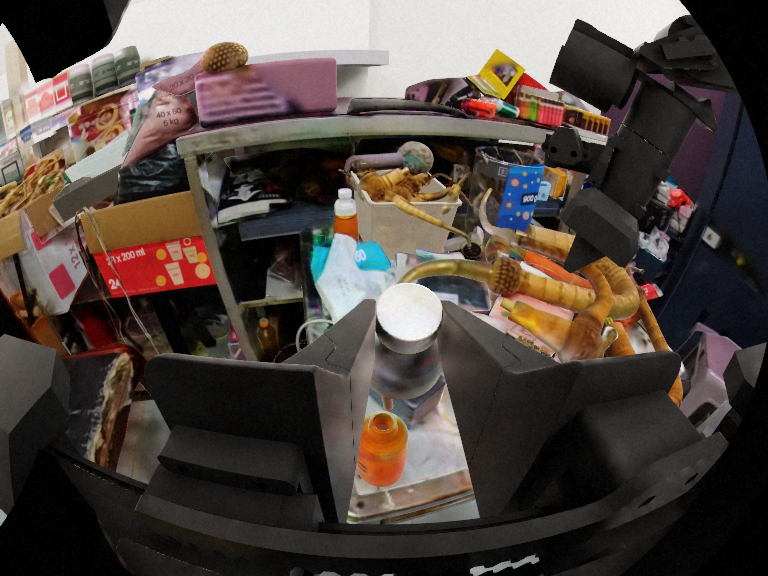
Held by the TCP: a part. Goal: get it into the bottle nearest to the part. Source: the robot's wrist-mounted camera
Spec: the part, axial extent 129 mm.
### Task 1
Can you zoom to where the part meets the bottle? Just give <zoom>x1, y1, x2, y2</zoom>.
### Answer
<zoom>330, 360, 430, 460</zoom>
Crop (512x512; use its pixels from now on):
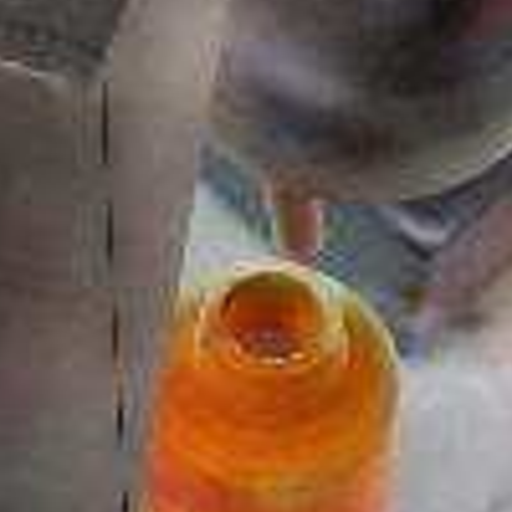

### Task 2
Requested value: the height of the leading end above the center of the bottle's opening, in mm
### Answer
24

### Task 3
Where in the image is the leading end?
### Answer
(298, 235)

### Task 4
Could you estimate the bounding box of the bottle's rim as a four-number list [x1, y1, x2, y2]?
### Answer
[221, 274, 322, 360]

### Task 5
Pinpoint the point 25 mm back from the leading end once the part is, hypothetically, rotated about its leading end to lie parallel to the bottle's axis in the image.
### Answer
(306, 131)

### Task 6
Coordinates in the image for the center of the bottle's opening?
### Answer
(272, 316)

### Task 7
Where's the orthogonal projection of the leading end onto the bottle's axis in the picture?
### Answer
(276, 233)

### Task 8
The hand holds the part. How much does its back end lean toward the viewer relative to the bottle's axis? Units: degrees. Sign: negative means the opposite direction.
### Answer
17

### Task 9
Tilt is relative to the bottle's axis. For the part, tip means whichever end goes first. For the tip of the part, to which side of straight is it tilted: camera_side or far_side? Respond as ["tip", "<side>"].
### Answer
["tip", "far_side"]

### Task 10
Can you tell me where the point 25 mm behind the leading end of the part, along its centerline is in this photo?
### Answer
(307, 185)

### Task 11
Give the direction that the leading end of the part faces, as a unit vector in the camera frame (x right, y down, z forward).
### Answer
[-0.03, 0.58, 0.82]

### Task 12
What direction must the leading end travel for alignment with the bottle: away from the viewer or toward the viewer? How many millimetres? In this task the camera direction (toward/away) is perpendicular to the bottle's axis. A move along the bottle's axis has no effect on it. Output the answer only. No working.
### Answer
0 mm

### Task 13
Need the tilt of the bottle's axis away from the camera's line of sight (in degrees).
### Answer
28

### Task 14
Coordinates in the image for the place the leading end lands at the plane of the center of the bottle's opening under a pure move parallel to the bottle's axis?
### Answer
(291, 318)
